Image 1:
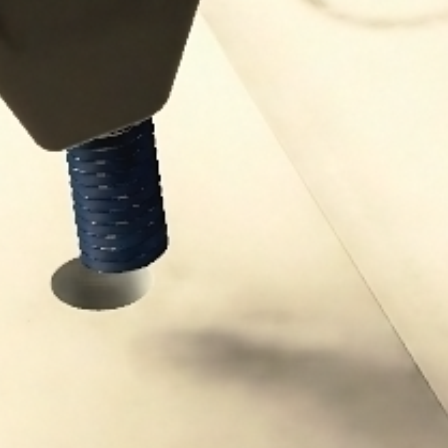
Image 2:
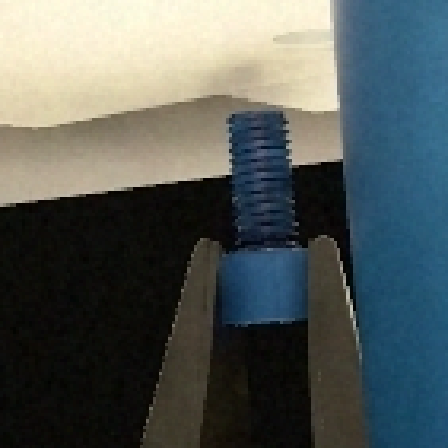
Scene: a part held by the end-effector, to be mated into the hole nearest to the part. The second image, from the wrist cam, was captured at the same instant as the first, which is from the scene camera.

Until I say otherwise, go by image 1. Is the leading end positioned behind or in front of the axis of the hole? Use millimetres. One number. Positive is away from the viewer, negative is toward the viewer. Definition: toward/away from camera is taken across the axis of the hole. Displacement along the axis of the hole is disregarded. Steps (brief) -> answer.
Image 1: leading end at (124, 250), hole at (101, 280)
Image 2: leading end at (257, 117), hole at (308, 39)
Let g be the gap along the axis, d the offset away from image 1's camera, and s the offset to the right in image 1
s ≈ 2.2 mm
In image 1 it looks 2.6 mm out along the axis: 0.82 g + 0.57 d = 2.6
In image 2 it looks -7.5 mm across the axis (right is positive): 0.96 d + 0.27 s = -7.5
Solving: g = 9.0 mm, d = -8.4 mm
Answer: -8.4

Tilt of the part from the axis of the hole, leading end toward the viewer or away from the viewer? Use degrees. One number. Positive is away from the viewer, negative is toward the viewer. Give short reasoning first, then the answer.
Leading end at (124, 250)
10 mm back along its center line: (111, 155)
If it were straight, that would be at (118, 157)
The difference has a component of 2.1 px away from the viewer
At about 6.17 px/mm, that's 2.1 / 6.17 = 0.3 mm
Its rear end leans asin(0.3 / 10) = 2° that way, so its leading end points toward the viewer
Answer: -2

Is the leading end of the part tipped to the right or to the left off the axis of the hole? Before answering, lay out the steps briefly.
Leading end at (124, 250)
10 mm back along its center line: (111, 155)
If it were straight, that would be at (118, 157)
The difference has a component of 6.7 px to the left
At about 11.31 px/mm, that's 6.7 / 11.31 = 0.6 mm
Its rear end leans asin(0.6 / 10) = 3° that way, so its leading end points to the right
Answer: right
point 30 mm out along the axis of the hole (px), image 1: (83, 3)
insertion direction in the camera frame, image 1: [0.07, 0.82, 0.57]
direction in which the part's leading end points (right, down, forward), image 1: [0.13, 0.83, 0.54]
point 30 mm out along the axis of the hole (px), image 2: (329, 285)
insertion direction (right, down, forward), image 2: [-0.06, -0.96, 0.26]
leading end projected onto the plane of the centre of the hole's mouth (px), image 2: (253, 51)
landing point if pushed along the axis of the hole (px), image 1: (129, 330)
